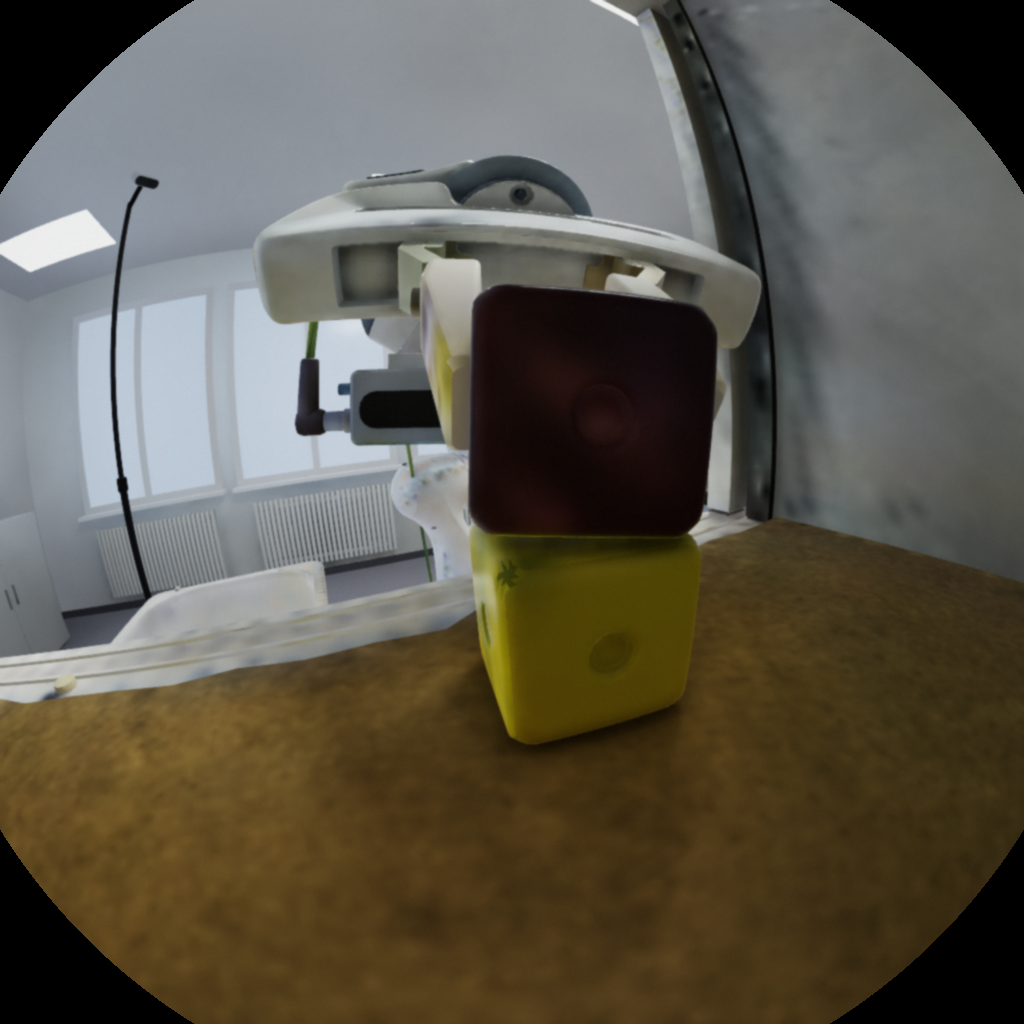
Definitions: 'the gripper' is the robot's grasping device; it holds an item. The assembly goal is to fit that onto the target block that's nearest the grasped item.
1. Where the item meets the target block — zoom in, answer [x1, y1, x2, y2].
[390, 190, 850, 650]
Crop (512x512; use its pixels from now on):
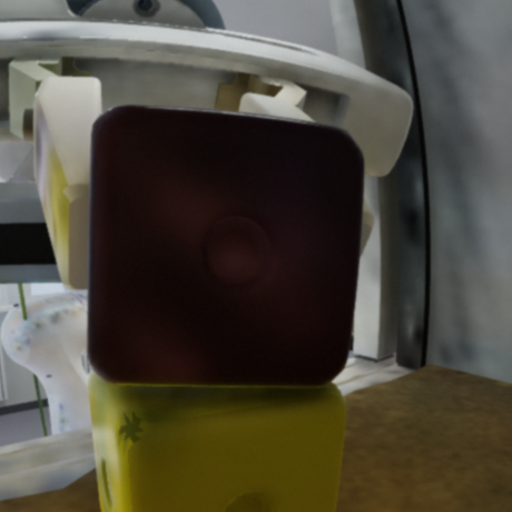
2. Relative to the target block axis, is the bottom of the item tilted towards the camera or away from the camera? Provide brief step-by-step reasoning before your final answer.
If it were straight, the item would be seen about 76° from end-on
It's seen about 75° from end-on
Its back end leans 76 - 75 = 1° towards the camera, so its bottom points away from the camera
Final answer: Away
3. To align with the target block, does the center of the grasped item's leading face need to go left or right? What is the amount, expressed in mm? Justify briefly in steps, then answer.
Bottom at [204, 356], target block at [205, 369]
Gap along the axis ≈ 2.3 mm
Pushed straight on, it lands at [204, 369]
Its miss has a component of 1.8 px left
Scale that way ≈ 6.06 px/mm
Offset = 1.8 / 6.06 = 0.3 mm
Final answer: 0.3 mm right
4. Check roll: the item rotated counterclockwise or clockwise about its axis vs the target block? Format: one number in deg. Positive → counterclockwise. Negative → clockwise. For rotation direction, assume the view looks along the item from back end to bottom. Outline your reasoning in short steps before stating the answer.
Across its bottom, its midline runs from [97, 353] to [302, 358]
Matched to the target block, that would run from [98, 359] to [293, 352]
So it's rolled about 12° clockwise
Final answer: -12
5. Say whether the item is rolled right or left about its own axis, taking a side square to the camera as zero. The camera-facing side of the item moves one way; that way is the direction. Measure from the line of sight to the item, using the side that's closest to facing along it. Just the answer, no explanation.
Right
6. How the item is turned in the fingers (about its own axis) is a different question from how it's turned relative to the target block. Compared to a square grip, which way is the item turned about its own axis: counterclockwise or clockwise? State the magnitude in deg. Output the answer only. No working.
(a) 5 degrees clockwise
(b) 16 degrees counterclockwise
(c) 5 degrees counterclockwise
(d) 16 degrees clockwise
a
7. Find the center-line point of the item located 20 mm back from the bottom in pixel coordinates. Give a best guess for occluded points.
[211, 232]
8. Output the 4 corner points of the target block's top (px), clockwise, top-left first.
[91, 357], [250, 341], [350, 384], [128, 416]
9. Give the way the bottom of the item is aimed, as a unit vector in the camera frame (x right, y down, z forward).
[-0.03, 0.96, 0.27]
